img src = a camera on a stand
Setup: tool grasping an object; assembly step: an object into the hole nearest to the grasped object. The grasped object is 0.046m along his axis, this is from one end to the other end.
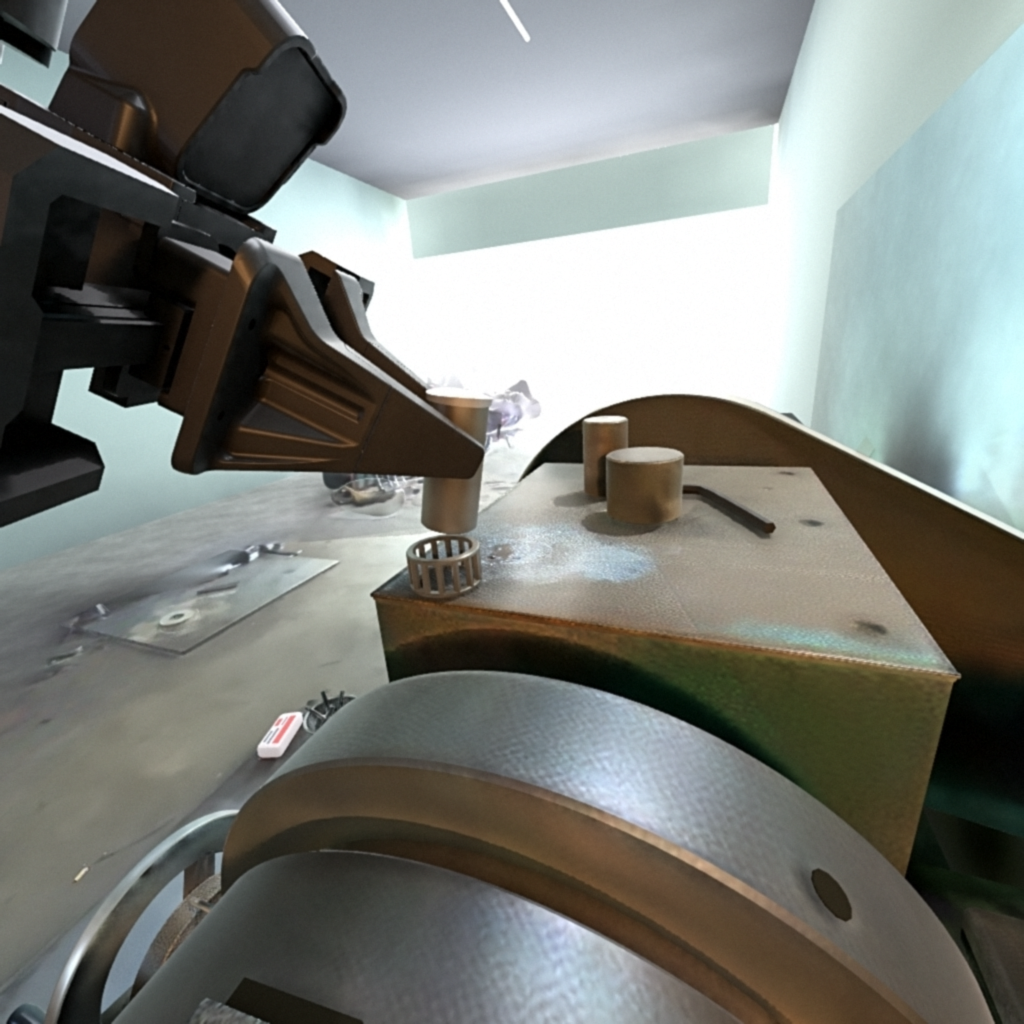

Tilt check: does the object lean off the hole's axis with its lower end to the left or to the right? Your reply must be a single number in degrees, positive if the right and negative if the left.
-10
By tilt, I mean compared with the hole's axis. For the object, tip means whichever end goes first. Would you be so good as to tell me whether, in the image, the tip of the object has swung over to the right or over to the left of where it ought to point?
It has swung 10° over to the left.
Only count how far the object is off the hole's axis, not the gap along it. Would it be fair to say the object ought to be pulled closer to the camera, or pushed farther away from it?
pulled
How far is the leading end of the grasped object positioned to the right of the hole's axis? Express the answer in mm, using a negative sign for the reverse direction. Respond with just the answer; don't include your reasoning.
3.0
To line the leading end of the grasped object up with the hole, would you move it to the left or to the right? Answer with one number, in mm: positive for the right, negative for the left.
-3.0
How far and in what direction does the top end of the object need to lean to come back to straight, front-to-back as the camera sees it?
3° away from the camera
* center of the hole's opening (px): (442, 546)
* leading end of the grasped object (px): (448, 524)
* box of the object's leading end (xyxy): [420, 514, 476, 534]
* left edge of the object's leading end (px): (420, 522)
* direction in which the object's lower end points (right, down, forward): [-0.12, 0.94, 0.33]
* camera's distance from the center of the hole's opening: 17.0 cm
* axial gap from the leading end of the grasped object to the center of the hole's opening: 4.6 mm
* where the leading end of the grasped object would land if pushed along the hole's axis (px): (450, 535)
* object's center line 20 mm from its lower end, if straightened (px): (442, 469)
